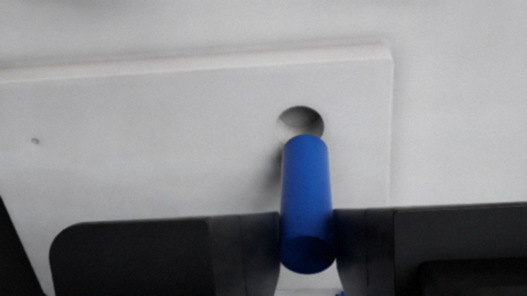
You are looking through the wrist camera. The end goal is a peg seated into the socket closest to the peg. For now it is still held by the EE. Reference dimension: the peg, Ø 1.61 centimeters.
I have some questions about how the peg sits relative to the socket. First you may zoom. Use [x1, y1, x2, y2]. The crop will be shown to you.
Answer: [160, 66, 390, 296]
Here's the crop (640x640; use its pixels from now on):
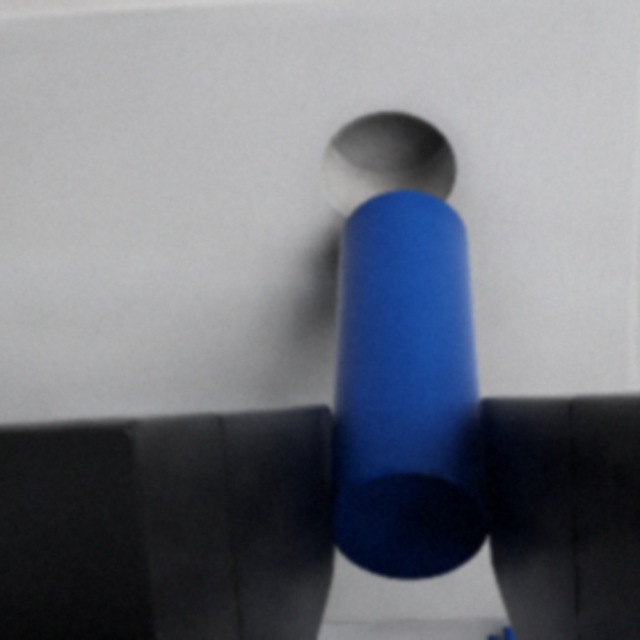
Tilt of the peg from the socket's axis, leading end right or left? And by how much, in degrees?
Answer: 0°
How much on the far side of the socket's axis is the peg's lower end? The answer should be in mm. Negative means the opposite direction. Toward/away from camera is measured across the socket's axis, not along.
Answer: +9
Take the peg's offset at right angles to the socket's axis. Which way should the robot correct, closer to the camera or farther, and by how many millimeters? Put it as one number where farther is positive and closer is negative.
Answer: -9 mm
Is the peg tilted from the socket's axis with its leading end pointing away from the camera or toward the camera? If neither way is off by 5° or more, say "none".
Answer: none
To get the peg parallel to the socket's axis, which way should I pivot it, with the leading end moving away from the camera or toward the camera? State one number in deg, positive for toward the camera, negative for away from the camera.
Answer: -2
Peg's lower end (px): [403, 241]
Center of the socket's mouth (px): [387, 172]
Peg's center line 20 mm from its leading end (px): [405, 340]
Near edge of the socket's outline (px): [386, 112]
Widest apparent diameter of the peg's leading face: 128 px
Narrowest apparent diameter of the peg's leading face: 103 px
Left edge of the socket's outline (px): [320, 173]
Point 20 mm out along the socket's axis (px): [389, 261]
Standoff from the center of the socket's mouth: 3 mm
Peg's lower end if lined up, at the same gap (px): [388, 183]
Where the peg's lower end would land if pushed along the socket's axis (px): [403, 229]
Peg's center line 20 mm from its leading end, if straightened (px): [406, 336]
